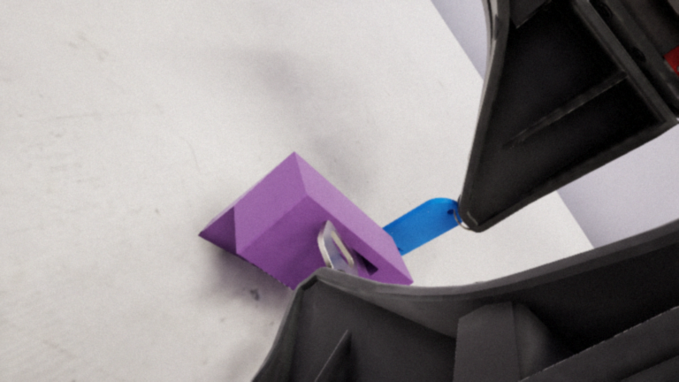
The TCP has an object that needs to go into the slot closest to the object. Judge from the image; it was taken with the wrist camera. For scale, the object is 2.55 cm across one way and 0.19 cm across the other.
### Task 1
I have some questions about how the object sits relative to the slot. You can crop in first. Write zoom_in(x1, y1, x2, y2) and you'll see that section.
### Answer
zoom_in(250, 160, 420, 330)
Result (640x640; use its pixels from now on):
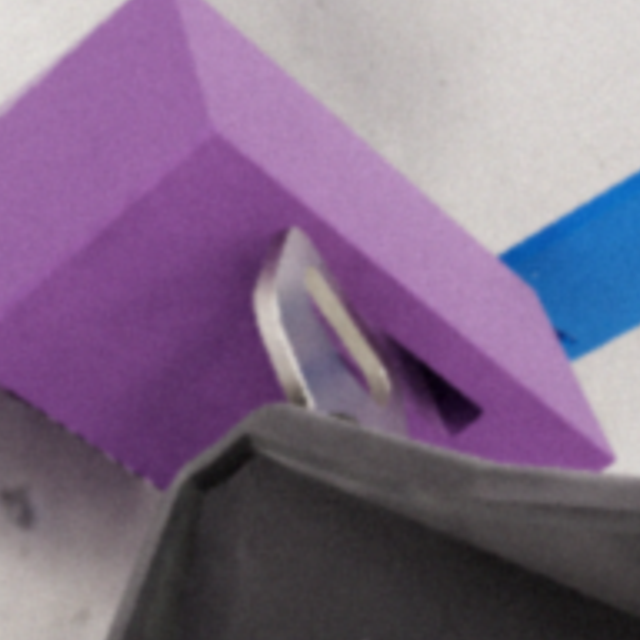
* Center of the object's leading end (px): [340, 300]
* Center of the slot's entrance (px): [378, 355]
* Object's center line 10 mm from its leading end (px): [338, 375]
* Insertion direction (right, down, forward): [-0.21, -0.53, 0.82]
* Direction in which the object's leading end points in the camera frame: [0.02, -0.56, 0.83]
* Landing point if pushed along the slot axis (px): [337, 292]
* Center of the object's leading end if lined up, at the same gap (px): [381, 364]
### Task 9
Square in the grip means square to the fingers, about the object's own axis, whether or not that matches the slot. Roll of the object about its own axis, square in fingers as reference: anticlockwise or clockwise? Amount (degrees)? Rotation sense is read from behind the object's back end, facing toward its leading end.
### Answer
Clockwise, 15.3°
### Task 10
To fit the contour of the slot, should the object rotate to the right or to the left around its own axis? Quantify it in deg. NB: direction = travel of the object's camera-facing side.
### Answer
Left, 12.3°
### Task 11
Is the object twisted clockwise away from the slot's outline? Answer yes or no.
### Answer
Yes
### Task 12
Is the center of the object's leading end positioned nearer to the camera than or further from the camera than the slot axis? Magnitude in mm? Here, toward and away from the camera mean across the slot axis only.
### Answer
Nearer, 9.0 mm
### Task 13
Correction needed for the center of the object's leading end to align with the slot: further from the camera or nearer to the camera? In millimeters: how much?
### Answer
Further, 9.0 mm
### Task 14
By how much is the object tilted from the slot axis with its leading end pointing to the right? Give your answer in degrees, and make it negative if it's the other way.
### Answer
+13.1
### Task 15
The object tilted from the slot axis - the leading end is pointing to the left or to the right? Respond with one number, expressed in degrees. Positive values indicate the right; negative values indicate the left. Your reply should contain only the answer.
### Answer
+13.1
